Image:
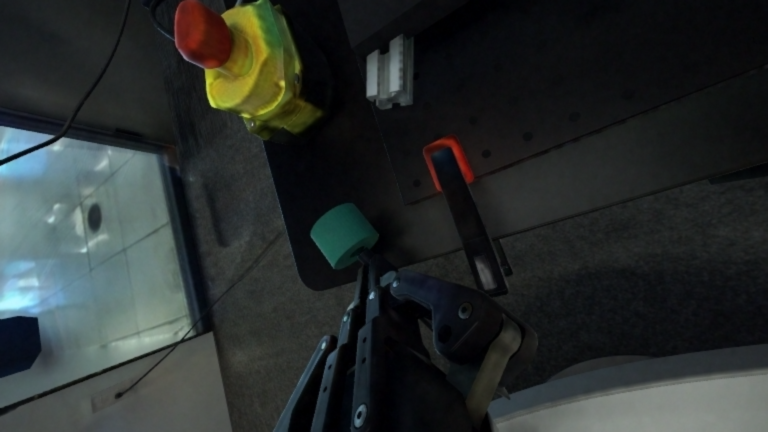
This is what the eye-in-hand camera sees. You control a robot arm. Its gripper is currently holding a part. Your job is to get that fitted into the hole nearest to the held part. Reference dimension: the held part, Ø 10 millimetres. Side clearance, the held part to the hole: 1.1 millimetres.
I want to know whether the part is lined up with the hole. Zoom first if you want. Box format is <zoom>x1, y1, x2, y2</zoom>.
<zoom>310, 190, 410, 290</zoom>
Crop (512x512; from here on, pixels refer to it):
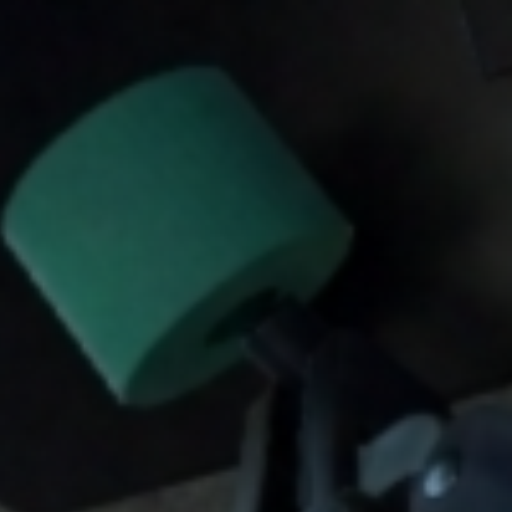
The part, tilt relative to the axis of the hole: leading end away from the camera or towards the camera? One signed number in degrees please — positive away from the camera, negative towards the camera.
-16.4
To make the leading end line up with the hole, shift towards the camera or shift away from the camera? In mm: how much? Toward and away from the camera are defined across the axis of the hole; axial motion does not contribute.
Hard to tell from this view: somewhere between 2 mm towards and 9 mm away. A closer look or another angle would help.
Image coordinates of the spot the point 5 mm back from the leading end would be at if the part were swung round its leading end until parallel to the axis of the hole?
[286, 345]
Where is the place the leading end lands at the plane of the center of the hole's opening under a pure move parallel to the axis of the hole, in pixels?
[256, 306]
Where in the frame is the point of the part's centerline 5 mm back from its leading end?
[290, 343]
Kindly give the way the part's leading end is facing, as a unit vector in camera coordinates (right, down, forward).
[-0.71, -0.70, 0.00]
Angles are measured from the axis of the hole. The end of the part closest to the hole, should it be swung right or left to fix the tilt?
It should be swung right.
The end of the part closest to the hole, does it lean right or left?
It leans left.
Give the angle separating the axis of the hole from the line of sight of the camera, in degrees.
75.1 deg
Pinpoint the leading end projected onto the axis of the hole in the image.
[250, 327]
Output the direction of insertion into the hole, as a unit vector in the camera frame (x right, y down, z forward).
[-0.62, -0.73, 0.30]
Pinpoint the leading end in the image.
[264, 317]
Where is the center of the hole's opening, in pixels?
[241, 316]
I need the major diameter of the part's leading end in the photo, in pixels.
75 px
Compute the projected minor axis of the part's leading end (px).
3 px
